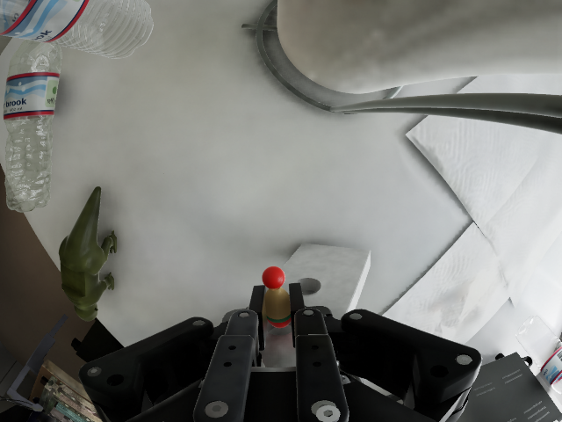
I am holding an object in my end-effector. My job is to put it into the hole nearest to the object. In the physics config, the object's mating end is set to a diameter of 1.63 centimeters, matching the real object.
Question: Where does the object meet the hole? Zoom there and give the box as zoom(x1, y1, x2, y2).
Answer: zoom(210, 260, 340, 390)
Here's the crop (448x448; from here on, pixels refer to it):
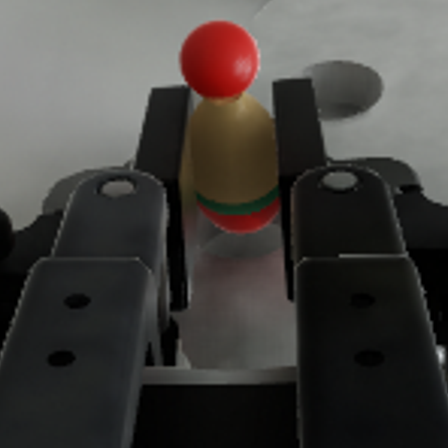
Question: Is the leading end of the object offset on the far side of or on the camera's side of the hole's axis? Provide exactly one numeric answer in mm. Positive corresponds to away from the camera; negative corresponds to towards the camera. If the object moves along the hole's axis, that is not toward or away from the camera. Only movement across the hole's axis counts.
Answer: -3.5
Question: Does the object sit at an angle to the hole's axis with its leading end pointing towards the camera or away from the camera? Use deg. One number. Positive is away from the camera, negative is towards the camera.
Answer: 9
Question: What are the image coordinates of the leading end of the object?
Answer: (243, 206)
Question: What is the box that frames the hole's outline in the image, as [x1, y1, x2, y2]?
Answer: [187, 178, 304, 258]
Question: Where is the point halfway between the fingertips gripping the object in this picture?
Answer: (236, 131)
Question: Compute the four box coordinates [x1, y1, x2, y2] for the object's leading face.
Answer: [204, 178, 281, 237]
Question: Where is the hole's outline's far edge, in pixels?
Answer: (239, 179)
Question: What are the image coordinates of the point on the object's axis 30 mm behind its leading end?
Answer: (222, 84)
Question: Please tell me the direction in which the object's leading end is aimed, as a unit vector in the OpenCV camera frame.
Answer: [0.10, 0.87, 0.48]
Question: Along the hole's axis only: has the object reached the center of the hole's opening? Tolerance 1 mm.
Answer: No
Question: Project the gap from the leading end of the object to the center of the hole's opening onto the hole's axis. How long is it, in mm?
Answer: 5.7 mm
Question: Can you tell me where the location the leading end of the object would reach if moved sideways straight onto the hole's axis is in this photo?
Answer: (241, 193)
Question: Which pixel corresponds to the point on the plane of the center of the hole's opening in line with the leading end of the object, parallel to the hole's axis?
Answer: (247, 230)
